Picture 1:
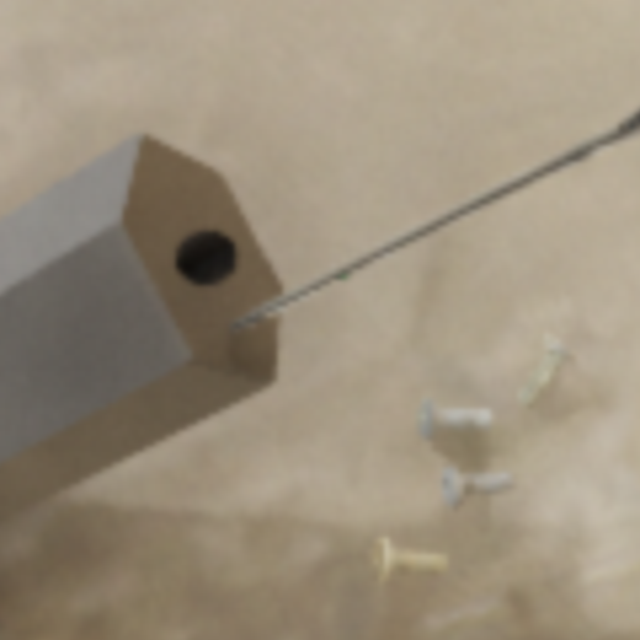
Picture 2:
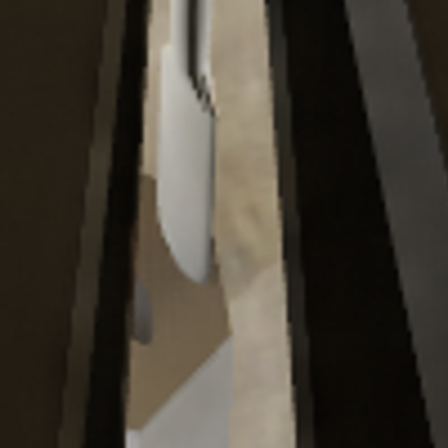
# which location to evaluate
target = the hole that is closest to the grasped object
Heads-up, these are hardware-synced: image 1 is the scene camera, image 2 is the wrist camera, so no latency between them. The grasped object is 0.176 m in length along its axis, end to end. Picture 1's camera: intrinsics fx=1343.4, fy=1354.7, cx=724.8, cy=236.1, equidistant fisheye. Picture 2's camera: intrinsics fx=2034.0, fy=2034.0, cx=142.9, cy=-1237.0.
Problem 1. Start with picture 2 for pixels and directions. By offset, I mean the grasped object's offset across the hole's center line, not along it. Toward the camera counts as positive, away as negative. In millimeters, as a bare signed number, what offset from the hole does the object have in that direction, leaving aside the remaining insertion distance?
-1.2
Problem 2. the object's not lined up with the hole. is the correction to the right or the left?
to the left
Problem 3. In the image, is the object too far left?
No
